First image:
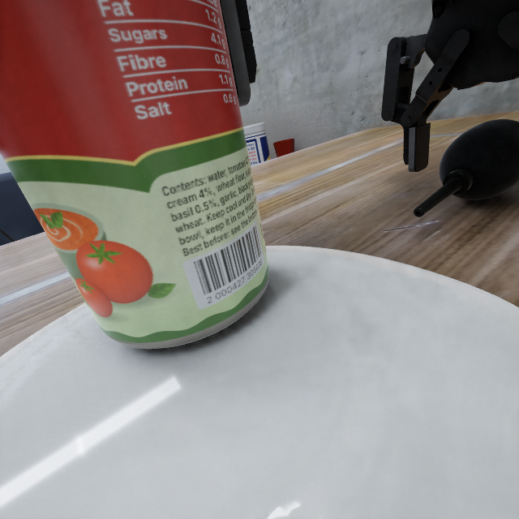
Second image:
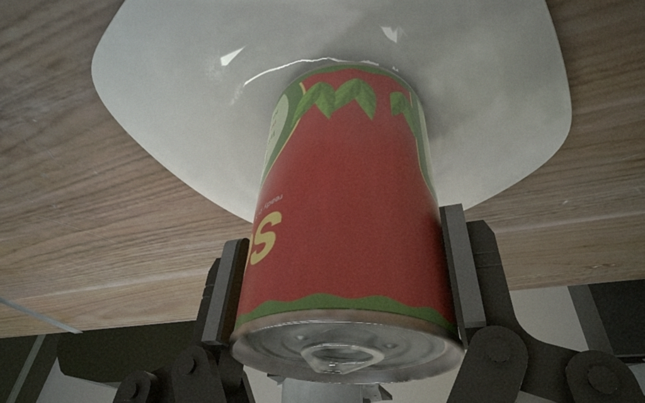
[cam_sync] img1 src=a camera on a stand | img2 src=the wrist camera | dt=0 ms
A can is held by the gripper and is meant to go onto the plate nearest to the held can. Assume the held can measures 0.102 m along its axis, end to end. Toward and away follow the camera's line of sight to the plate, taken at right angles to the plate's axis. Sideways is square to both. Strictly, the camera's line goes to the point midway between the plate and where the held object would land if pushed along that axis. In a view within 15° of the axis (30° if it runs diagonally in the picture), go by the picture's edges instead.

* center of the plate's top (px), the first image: (176, 342)
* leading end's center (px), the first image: (190, 291)
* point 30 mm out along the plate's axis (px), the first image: (141, 263)
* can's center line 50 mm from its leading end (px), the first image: (145, 164)
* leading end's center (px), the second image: (347, 122)
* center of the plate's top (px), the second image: (332, 153)
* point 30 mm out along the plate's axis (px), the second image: (328, 200)
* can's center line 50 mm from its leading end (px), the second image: (346, 214)
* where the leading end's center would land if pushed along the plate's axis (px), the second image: (347, 116)
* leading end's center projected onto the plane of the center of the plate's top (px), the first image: (193, 299)
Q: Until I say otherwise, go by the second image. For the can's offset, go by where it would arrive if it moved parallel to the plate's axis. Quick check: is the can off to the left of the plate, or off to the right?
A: It's off to the right.
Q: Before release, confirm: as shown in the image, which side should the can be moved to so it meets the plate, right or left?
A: Left
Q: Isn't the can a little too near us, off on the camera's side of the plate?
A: Yes
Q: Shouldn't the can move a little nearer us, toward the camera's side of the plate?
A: No
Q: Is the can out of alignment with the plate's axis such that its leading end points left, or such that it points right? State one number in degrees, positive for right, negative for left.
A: -1
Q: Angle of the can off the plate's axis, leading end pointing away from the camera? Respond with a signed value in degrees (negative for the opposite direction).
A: -1
